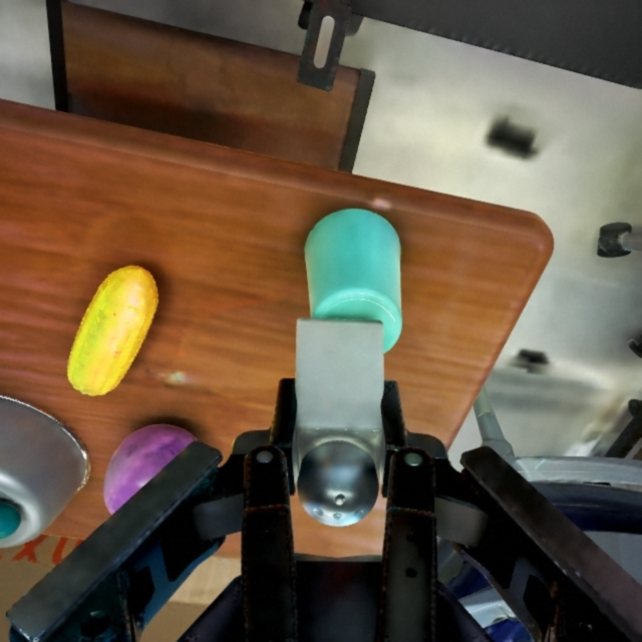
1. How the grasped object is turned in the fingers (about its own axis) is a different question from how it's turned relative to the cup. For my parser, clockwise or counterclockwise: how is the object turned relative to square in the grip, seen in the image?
clockwise
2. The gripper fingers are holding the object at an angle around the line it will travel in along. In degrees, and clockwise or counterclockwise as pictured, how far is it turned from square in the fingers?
1.7 degrees, clockwise
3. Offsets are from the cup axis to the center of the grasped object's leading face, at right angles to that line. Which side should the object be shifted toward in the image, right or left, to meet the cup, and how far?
Right, 8 mm
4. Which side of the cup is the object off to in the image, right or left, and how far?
Left, 8 mm
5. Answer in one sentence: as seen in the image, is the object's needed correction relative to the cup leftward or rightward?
Its needed correction is rightward.
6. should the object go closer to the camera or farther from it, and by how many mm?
closer to the camera, 8 mm
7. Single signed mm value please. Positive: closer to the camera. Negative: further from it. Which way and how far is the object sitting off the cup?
-8
